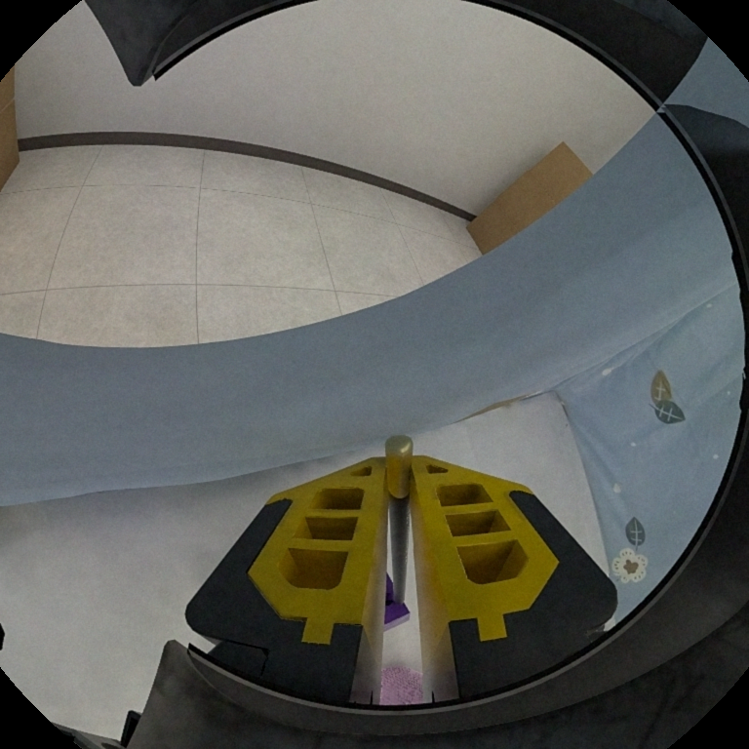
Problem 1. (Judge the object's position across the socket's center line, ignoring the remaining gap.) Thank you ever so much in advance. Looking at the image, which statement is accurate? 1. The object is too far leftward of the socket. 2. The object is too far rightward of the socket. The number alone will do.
2

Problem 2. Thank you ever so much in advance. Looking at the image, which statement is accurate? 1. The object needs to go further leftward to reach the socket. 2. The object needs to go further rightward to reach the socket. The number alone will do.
1

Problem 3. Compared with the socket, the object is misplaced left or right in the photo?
Right

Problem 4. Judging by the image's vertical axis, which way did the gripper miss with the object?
Down

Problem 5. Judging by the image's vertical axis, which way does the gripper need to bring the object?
Up

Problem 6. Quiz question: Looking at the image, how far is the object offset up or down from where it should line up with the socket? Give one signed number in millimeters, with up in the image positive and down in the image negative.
-1.9 mm
